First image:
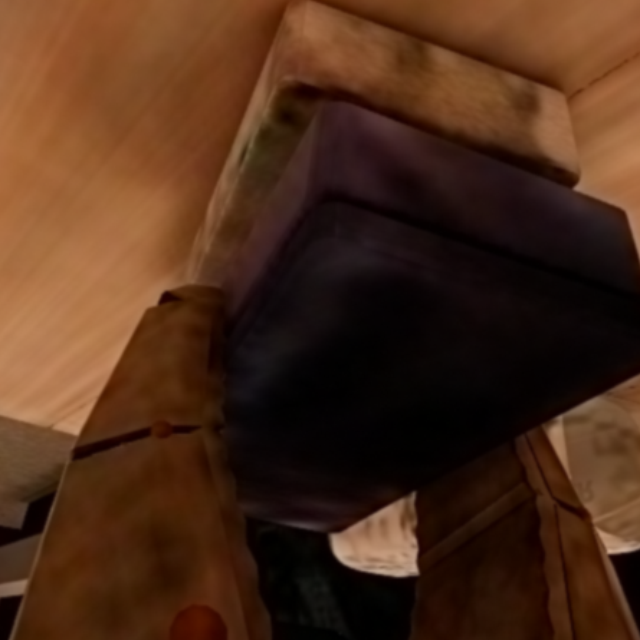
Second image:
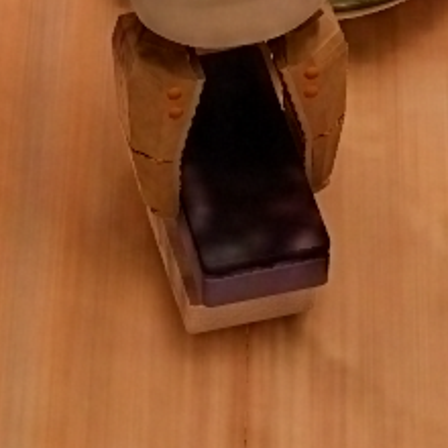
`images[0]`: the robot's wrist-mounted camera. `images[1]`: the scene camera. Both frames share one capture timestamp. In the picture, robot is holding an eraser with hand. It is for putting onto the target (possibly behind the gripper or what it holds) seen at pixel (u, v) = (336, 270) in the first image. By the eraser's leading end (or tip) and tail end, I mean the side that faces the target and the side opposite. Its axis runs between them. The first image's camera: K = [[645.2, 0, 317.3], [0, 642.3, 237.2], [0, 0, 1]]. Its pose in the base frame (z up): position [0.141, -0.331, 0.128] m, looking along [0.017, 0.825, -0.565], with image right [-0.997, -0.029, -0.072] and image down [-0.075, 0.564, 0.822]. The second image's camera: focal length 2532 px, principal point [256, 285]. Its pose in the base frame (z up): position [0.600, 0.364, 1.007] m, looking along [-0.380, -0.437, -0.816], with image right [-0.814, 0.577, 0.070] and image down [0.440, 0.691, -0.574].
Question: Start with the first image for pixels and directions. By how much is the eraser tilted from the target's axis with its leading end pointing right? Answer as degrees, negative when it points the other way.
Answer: 1
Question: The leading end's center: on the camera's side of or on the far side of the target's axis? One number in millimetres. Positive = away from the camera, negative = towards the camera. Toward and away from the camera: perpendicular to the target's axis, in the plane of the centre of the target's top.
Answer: 4.7
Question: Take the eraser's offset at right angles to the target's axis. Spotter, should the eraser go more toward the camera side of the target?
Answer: Yes
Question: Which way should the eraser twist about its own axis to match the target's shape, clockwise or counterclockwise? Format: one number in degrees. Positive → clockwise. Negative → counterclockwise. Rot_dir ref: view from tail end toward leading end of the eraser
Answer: -2
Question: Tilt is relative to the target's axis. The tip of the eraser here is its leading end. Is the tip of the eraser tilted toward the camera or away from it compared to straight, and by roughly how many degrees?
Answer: Away from the camera, 4°
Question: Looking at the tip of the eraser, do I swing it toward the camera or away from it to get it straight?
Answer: Toward
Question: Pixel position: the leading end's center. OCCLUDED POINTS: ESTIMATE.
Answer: [335, 325]
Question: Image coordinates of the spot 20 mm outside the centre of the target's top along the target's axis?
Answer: [331, 345]
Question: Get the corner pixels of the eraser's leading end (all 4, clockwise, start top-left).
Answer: [327, 88], [632, 207], [339, 439], [160, 395]
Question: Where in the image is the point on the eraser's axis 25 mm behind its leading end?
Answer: [328, 425]
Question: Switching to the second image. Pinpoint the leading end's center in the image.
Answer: [232, 195]
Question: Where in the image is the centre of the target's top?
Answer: [223, 205]
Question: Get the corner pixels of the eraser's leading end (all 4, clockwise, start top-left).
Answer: [140, 109], [258, 87], [329, 286], [204, 310]
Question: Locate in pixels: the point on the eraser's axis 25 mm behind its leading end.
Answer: [232, 160]
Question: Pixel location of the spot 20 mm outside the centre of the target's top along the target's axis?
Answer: [226, 179]
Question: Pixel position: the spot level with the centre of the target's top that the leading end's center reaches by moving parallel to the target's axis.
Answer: [230, 211]
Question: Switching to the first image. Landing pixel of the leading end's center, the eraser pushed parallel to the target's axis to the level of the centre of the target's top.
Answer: [338, 280]
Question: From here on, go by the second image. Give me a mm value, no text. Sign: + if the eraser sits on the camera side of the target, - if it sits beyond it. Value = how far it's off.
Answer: 3.1
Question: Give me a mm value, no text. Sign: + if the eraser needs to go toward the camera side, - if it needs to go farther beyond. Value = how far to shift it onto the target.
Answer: -3.1
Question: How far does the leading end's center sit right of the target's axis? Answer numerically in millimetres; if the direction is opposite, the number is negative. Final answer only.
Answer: 3.6
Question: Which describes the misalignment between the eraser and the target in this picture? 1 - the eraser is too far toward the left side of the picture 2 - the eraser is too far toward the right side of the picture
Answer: 2
